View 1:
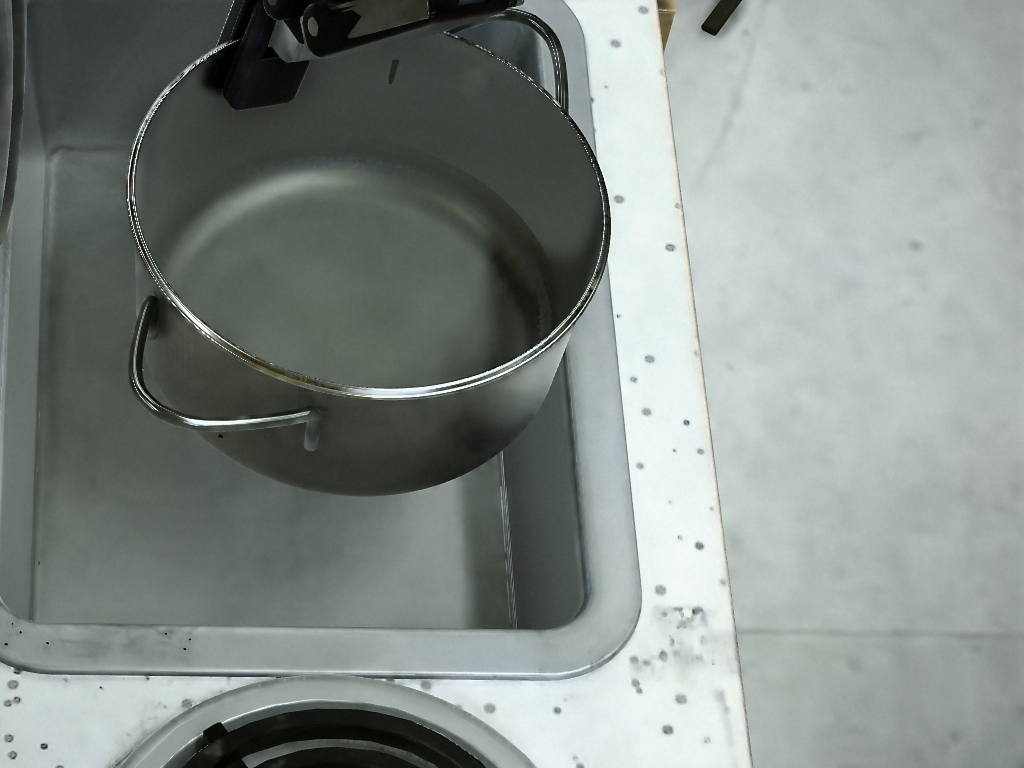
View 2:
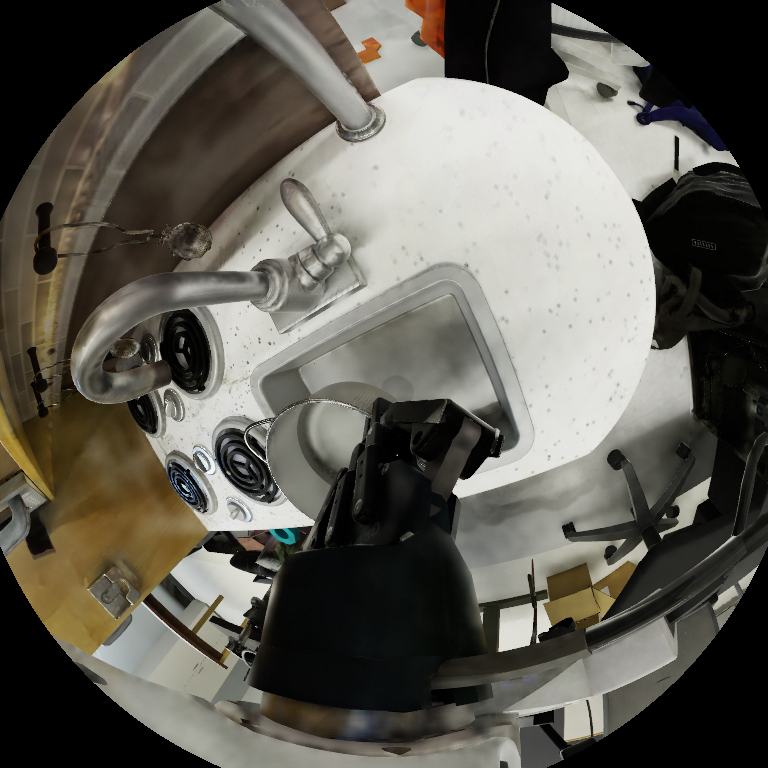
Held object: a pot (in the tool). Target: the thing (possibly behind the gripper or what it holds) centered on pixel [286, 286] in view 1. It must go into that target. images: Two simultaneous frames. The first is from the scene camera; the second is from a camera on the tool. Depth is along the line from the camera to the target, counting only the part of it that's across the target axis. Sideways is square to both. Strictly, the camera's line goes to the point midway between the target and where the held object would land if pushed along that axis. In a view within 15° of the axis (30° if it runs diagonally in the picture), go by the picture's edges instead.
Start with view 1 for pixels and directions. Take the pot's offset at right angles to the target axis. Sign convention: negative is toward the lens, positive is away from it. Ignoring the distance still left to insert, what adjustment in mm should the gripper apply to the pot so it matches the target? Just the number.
20.3

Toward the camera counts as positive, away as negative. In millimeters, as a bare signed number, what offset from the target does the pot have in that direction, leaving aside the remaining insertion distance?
20.3

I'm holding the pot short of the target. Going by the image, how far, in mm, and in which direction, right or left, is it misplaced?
18.9 mm, right

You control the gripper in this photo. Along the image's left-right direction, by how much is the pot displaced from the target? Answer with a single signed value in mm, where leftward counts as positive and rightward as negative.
-18.9 mm

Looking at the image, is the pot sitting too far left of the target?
No
